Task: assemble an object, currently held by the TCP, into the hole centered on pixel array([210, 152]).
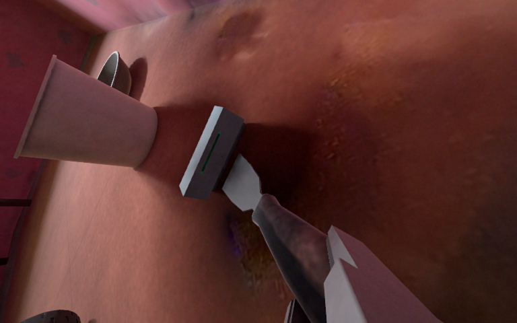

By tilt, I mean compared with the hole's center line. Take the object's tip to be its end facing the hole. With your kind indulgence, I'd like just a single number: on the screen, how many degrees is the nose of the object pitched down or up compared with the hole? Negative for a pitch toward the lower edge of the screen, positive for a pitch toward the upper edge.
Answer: -5°
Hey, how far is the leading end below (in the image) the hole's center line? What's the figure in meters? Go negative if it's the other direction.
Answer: 0.0209
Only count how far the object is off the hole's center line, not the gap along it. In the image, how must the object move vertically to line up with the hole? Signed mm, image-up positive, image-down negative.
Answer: +20.9 mm
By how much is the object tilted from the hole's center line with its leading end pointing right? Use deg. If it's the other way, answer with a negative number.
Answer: 8
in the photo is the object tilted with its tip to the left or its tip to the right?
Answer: right
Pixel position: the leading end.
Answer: [230, 171]
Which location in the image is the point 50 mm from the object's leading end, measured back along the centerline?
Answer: [244, 186]
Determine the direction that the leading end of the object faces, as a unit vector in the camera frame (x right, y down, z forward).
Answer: [-0.40, -0.25, 0.88]
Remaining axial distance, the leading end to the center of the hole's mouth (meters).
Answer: Can't tell exactly from this far: about 0.0000 to 0.0230 m. A closer look would help.
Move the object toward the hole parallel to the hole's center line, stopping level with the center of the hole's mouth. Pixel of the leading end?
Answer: [224, 165]
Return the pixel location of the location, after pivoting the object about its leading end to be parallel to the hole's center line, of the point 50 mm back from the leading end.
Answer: [250, 188]
